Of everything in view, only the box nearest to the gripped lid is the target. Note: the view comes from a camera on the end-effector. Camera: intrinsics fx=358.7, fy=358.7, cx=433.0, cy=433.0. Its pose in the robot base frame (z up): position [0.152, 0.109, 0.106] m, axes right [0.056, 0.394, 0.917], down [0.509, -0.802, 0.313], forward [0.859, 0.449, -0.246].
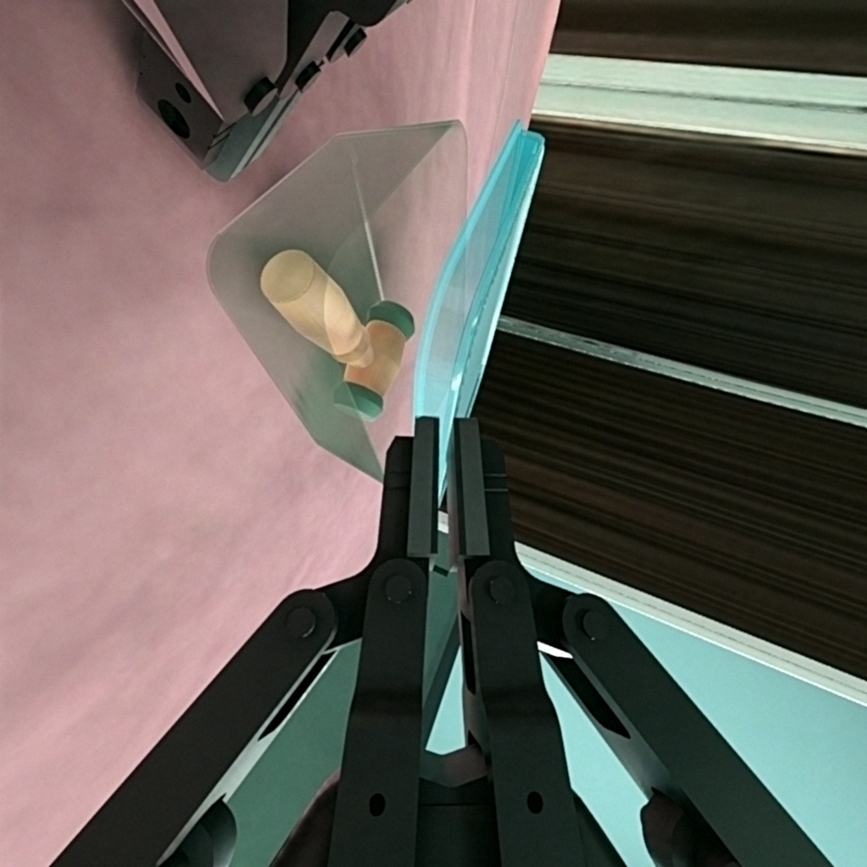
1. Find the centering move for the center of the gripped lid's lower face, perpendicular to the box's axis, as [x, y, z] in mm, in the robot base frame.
[-2.3, 3.1, 0.0]
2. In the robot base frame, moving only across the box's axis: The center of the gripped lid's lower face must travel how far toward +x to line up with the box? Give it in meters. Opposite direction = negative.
-0.002
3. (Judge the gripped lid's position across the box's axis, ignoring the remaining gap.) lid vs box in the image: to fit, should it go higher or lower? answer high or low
high
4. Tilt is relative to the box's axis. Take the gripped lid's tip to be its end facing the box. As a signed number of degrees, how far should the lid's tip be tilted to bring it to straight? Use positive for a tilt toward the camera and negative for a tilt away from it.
-8°
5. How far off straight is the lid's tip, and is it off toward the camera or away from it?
8°, toward the camera
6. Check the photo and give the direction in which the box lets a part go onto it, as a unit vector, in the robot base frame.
[0.00, 0.00, -1.00]
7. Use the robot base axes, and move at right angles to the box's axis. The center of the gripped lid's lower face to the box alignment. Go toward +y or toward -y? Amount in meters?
+y, 0.003 m
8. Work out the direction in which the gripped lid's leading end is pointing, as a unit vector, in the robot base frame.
[-0.11, -0.09, -0.99]
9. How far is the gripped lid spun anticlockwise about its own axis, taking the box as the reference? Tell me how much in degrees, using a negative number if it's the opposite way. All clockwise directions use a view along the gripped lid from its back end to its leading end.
-2
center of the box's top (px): (422, 341)
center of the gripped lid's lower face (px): (456, 360)
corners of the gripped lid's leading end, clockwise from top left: (526, 101), (467, 371), (410, 529), (415, 319)
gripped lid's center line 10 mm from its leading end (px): (478, 366)
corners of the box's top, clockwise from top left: (467, 101), (462, 359), (392, 498), (299, 286)
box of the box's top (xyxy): [299, 101, 467, 498]
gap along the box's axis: 0.018 m
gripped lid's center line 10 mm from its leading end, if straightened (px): (478, 366)
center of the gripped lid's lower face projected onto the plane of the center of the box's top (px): (419, 349)
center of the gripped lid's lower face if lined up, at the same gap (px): (459, 351)
